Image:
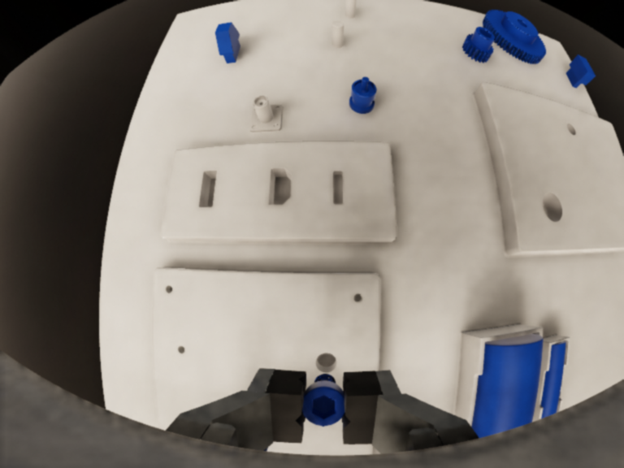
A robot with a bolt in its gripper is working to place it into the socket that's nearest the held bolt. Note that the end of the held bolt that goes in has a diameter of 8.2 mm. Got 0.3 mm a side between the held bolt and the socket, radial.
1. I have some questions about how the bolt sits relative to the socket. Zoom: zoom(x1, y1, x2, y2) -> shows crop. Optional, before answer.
zoom(270, 330, 370, 430)
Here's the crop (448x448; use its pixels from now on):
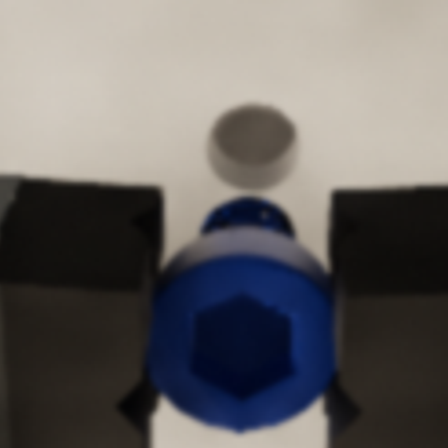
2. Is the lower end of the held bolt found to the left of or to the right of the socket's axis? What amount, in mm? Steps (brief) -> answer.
Leading end at (247, 240), socket at (253, 147)
Gap along the axis ≈ 17.2 mm
Pushed straight in, it lands at (249, 185)
Its miss has a component of 3.5 px to the left
Scale that way ≈ 10.26 px/mm
Offset = 3.5 / 10.26 = 0.3 mm
=> left, 0.3 mm
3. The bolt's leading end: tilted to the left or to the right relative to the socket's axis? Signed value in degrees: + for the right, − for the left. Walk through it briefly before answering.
Leading end at (247, 240)
20 mm back along its center line: (243, 310)
If it were straight, that would be at (244, 328)
The difference has a component of 1.4 px to the left
At about 14.42 px/mm, that's 1.4 / 14.42 = 0.1 mm
Its rear end leans asin(0.1 / 20) = 0° that way
=> 0
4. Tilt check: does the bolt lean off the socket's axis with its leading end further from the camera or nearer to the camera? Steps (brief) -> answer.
Leading end at (247, 240)
20 mm back along its center line: (243, 310)
If it were straight, that would be at (244, 328)
The difference has a component of 17.8 px nearer to the camera
At about 12.57 px/mm, that's 17.8 / 12.57 = 1.4 mm
Its rear end leans asin(1.4 / 20) = 4° that way, so its leading end points further from the camera
=> further
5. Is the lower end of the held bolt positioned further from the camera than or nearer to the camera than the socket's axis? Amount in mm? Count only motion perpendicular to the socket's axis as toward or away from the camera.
further, 4.0 mm
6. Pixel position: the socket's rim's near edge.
(254, 104)
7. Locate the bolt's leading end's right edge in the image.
(296, 241)
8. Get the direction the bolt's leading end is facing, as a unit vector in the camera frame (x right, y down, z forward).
[0.06, 0.27, 0.96]
